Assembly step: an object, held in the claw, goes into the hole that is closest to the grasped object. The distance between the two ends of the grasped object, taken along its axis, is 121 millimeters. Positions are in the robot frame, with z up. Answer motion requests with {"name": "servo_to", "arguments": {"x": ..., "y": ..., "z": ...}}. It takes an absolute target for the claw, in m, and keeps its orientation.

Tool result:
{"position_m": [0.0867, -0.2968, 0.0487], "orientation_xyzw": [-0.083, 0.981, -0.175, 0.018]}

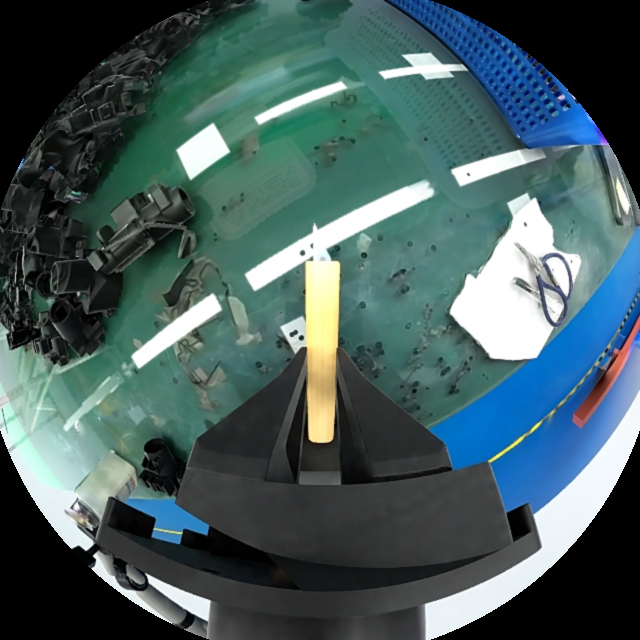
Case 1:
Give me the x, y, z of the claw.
[0.0867, -0.2968, 0.0487]

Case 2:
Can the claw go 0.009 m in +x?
{"name": "servo_to", "arguments": {"x": 0.0957, "y": -0.2968, "z": 0.0487}}
